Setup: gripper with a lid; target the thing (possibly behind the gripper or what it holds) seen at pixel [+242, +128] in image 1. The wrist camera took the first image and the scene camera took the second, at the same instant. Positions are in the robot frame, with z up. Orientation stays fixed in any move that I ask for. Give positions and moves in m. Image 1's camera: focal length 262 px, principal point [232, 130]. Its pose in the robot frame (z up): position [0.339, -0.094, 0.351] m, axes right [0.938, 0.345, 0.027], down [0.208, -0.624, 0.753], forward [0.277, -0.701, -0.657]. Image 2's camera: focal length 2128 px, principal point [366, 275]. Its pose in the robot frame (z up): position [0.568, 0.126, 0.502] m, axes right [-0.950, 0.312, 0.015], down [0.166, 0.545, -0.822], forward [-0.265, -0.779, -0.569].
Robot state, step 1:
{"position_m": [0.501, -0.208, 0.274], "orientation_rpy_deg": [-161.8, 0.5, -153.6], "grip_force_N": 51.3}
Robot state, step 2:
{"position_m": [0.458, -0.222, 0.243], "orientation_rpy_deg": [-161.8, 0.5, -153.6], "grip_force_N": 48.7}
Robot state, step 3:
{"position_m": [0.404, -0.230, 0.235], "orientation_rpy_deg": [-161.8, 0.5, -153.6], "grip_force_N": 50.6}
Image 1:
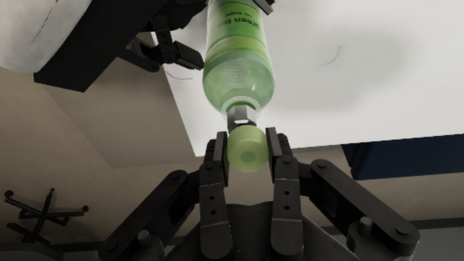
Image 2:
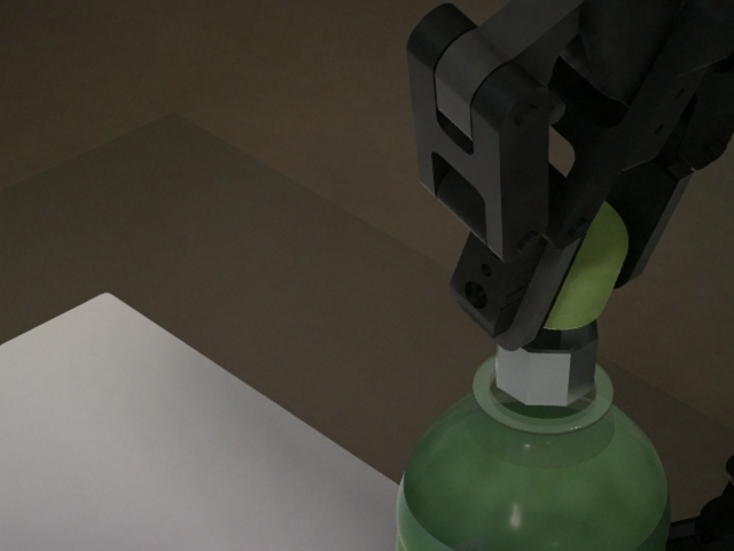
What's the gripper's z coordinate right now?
0.235

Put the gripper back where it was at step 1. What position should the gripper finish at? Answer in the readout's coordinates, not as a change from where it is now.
[0.501, -0.208, 0.274]

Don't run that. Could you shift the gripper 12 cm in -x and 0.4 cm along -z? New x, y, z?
[0.284, -0.230, 0.231]

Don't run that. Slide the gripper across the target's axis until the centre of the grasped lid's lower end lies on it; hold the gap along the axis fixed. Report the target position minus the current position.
[-0.002, -0.002, 0.000]
